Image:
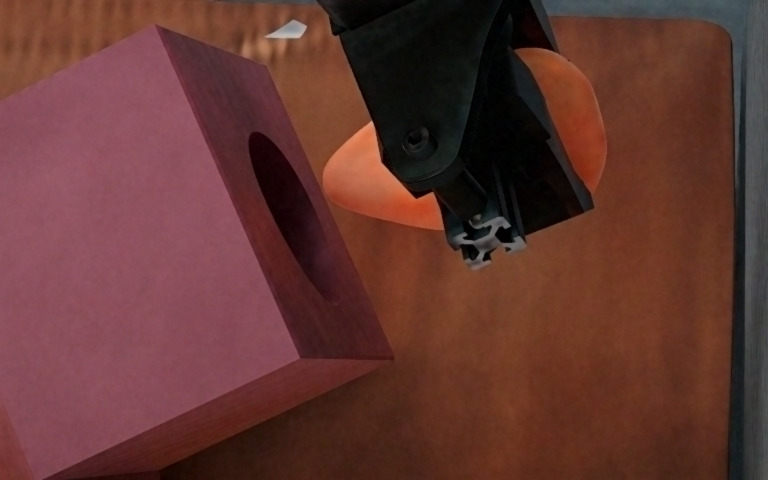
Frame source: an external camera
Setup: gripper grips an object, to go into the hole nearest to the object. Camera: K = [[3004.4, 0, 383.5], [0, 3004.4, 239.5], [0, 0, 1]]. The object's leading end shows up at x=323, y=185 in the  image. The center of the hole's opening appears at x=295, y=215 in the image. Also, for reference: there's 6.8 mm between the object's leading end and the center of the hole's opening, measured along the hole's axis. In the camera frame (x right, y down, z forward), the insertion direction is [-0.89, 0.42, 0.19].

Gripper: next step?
Tilt the object's rear end 12.0° toward the top of the picture and 9.6° nearer to the camera, pivoting on its leading end. Move the object 2.7 mm toward the bottom of the picture and 2.0 mm nearer to the camera. Then guide it straight in.
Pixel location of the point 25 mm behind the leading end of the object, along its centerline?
x=455, y=153
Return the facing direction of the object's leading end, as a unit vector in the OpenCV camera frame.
[-0.97, 0.24, 0.02]
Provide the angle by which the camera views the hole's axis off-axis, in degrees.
77.5
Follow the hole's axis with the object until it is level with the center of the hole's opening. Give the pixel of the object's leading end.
x=291, y=201
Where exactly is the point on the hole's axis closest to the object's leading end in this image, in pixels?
x=327, y=200
